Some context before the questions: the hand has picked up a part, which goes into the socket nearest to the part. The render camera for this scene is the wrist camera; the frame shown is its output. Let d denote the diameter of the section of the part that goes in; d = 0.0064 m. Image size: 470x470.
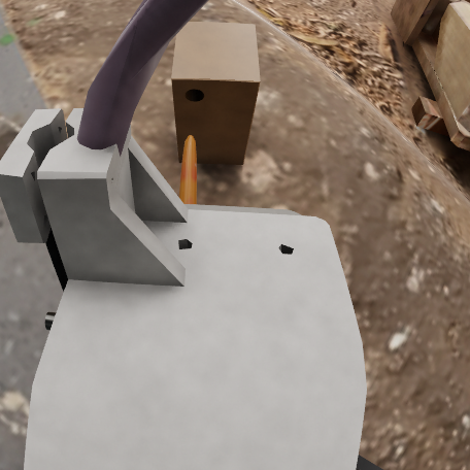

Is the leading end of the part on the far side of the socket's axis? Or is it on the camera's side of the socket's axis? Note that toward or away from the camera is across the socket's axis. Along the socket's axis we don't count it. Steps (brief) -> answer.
Leading end at [190, 136], socket at [194, 95]
Gap along the axis ≈ 21.2 mm
Pushed straight in, it lands at [192, 98]
Its miss has a component of 3.0 px away from the camera
Scale that way ≈ 1.43 px/mm
Offset = 3.0 / 1.43 = 2.1 mm
Answer: Far side
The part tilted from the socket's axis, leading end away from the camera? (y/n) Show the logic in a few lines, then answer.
If it were straight, the part would be seen about 55° from end-on
It's seen about 64° from end-on
Its tail end leans 64 - 55 = 9° away from the camera, so its leading end points towards the camera
Answer: No
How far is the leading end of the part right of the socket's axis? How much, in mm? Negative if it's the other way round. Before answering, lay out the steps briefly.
Leading end at [190, 136], socket at [194, 95]
Gap along the axis ≈ 21.2 mm
Pushed straight in, it lands at [192, 98]
Its miss has a component of 1.7 px left
Scale that way ≈ 2.24 px/mm
Offset = 1.7 / 2.24 = 0.8 mm
Answer: -0.8
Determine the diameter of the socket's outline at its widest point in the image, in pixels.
19
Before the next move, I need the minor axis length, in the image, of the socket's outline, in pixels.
12
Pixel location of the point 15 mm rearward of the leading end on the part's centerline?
[189, 169]
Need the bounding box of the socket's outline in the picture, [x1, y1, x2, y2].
[185, 89, 204, 101]
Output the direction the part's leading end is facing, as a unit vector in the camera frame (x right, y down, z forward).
[0.03, -0.98, 0.19]
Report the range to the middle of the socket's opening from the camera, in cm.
17.0 cm
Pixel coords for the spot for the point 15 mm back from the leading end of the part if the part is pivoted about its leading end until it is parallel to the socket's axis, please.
[188, 166]
